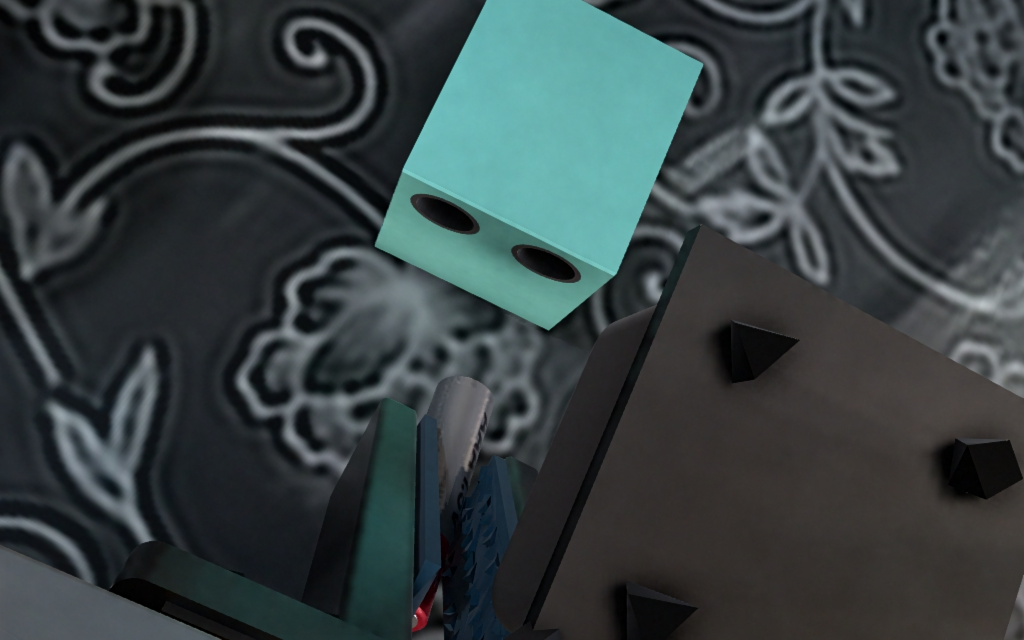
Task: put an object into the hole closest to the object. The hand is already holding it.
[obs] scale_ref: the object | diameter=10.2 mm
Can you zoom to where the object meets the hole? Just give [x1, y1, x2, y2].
[340, 220, 730, 610]
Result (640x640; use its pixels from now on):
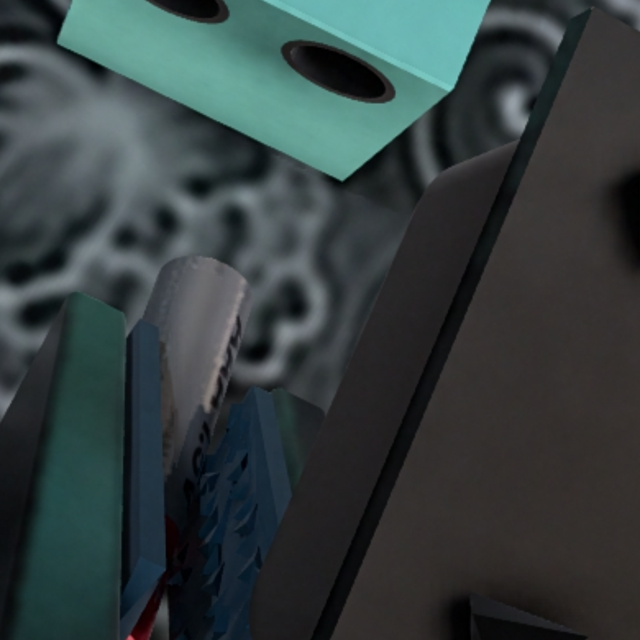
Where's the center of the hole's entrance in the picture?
(338, 72)
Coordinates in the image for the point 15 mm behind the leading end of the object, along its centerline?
(169, 397)
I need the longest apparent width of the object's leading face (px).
99 px
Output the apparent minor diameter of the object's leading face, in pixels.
62 px
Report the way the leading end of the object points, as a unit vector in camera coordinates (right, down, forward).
[0.22, -0.69, 0.69]
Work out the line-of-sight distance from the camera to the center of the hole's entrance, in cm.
20.2 cm
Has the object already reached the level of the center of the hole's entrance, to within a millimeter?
No
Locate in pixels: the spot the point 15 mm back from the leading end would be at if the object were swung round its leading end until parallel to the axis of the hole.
(148, 416)
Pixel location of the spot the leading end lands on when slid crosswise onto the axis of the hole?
(236, 303)
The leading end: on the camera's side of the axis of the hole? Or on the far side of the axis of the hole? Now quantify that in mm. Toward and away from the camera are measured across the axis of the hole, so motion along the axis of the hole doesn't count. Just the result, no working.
Camera's side, 2.5 mm
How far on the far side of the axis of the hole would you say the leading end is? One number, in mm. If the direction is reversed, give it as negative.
-2.5
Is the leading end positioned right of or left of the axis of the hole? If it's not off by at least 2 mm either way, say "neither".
Left
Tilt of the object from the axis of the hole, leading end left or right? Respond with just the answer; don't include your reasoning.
Left
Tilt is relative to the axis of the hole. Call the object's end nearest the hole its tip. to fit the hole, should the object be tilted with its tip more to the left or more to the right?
right
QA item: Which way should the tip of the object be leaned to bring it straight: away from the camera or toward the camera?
The tip should be leaned 26° toward the camera.
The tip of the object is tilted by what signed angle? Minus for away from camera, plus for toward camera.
-26°
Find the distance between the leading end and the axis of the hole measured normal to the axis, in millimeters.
4.4 mm
